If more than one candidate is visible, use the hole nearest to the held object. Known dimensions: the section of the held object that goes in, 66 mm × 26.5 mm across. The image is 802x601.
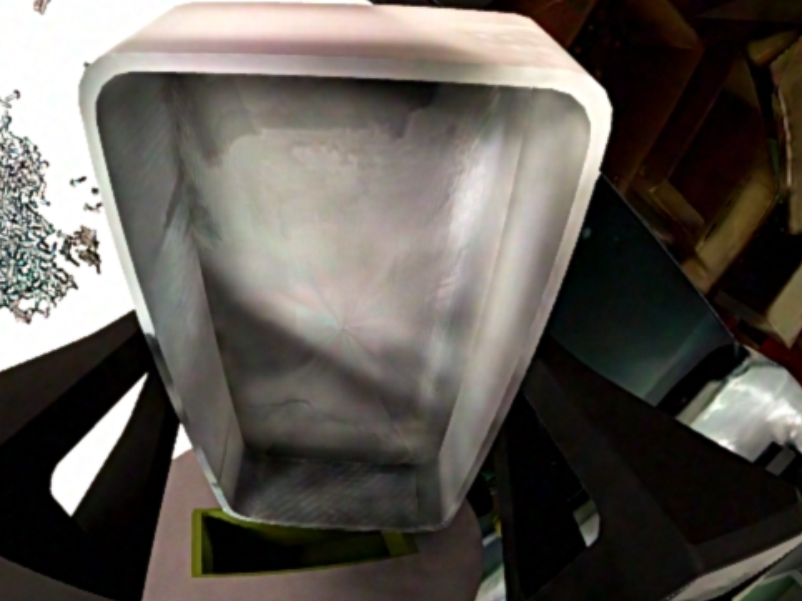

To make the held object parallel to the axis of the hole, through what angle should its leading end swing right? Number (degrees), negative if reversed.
-1

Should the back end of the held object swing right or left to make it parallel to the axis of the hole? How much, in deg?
right, 1 degree

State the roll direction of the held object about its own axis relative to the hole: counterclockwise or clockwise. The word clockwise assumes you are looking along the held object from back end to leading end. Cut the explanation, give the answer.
clockwise

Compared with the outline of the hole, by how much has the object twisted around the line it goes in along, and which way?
Clockwise, 14°.

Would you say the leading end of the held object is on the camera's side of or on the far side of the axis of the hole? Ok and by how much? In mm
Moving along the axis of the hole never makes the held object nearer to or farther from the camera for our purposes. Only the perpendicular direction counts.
far side, 1.8 mm

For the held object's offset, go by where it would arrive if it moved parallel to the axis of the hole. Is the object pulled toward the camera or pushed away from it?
pushed

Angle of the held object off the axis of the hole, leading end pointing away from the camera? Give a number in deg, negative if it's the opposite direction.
15

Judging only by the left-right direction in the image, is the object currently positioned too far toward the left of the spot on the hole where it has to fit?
No

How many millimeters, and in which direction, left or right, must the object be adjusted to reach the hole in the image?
12.8 mm, left
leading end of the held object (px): [338, 493]
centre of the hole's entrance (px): [300, 535]
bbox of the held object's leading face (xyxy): [236, 450, 436, 531]
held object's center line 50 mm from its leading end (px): [338, 416]
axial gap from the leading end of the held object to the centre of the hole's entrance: 23.2 mm
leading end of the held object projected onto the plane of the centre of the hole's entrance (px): [338, 531]
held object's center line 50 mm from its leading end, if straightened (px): [339, 377]
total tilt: 15 degrees
